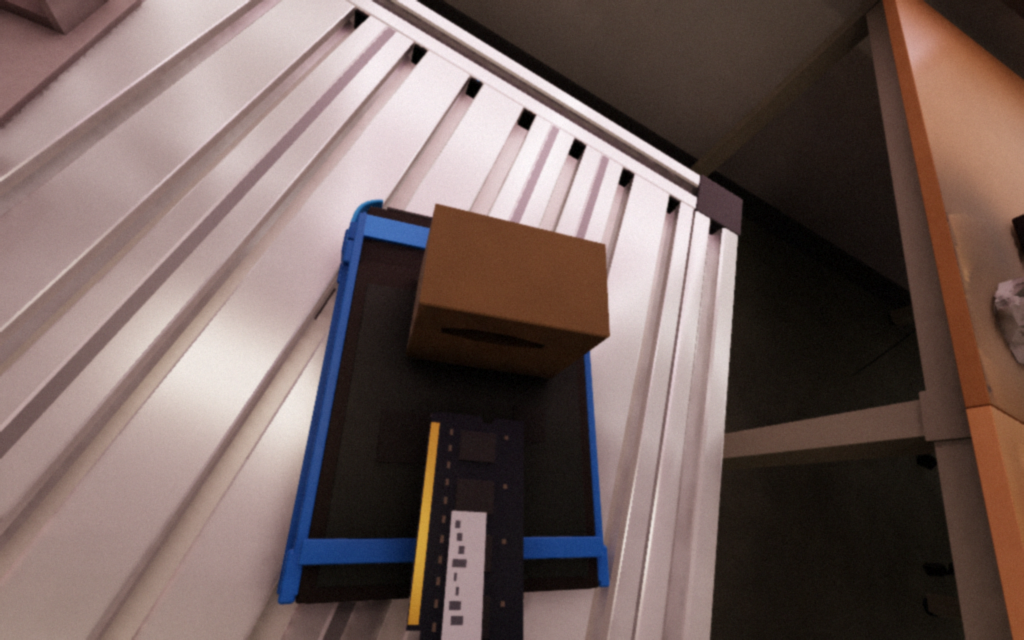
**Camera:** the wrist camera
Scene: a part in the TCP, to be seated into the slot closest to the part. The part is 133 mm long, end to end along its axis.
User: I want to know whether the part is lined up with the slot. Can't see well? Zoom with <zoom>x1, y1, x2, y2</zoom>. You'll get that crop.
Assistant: <zoom>210, 190, 650, 630</zoom>
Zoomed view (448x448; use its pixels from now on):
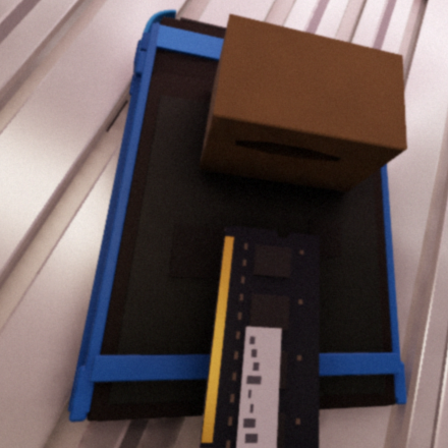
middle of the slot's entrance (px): (289, 151)
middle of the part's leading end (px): (273, 231)
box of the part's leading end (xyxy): [225, 224, 319, 237]
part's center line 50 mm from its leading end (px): (262, 422)
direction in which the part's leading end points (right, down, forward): [0.02, -0.85, 0.52]
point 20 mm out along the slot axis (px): (284, 211)
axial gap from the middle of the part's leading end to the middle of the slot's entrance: 25.2 mm
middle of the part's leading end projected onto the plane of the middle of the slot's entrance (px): (279, 156)

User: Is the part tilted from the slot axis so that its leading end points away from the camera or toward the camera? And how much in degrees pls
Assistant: away, 6°

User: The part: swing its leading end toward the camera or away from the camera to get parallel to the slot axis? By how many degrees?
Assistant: toward, 6°

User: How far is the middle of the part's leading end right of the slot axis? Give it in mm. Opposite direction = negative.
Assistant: -3.0

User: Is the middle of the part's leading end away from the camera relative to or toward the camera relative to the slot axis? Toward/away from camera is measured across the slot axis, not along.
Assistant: away

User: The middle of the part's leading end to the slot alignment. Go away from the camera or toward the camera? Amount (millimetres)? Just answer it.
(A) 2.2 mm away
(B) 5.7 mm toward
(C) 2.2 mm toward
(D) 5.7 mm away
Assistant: B

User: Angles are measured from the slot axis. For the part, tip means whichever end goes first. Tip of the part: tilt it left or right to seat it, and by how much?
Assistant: Right by 2°
